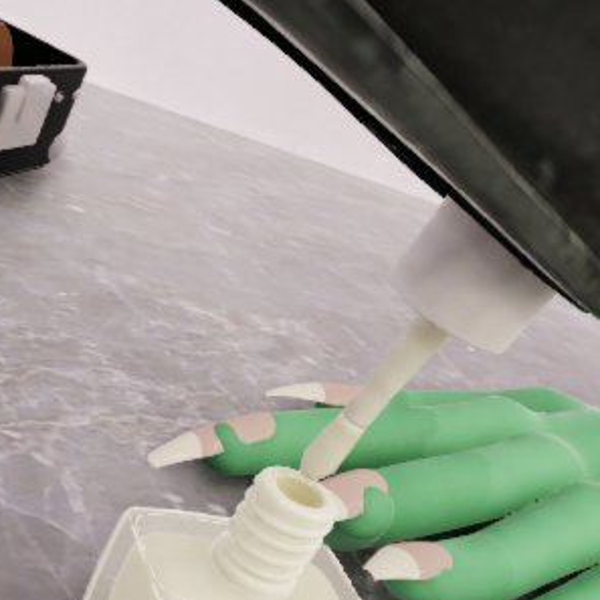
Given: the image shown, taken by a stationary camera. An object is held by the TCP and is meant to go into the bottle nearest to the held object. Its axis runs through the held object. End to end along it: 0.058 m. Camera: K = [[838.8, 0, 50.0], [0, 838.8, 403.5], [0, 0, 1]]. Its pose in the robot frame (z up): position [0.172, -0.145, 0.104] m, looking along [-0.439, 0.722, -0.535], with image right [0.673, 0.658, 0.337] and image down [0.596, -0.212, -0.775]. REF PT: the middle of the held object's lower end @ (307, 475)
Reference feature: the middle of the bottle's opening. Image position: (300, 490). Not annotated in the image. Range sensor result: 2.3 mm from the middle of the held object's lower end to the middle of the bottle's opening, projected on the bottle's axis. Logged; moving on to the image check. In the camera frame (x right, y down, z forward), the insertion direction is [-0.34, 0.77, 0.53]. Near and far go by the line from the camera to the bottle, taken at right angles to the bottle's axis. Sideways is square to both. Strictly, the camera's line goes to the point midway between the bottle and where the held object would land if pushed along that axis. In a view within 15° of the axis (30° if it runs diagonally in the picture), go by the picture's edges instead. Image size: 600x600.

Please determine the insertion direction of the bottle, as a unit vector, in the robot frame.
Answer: [0.00, 0.00, -1.00]
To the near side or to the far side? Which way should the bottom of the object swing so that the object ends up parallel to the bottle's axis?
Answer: Far side
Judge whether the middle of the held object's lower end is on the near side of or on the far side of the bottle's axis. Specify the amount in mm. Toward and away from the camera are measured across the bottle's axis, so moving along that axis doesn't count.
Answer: 0.4 mm to the far side
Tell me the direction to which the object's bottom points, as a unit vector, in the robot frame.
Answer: [-0.07, -0.07, -1.00]
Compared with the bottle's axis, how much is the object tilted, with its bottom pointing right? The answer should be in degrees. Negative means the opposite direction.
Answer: -5
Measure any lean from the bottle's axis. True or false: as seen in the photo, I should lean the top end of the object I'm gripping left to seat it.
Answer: True
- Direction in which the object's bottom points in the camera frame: [-0.43, 0.74, 0.51]
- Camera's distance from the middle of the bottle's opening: 11.7 cm
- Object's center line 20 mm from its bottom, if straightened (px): (391, 354)
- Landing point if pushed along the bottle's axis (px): (298, 488)
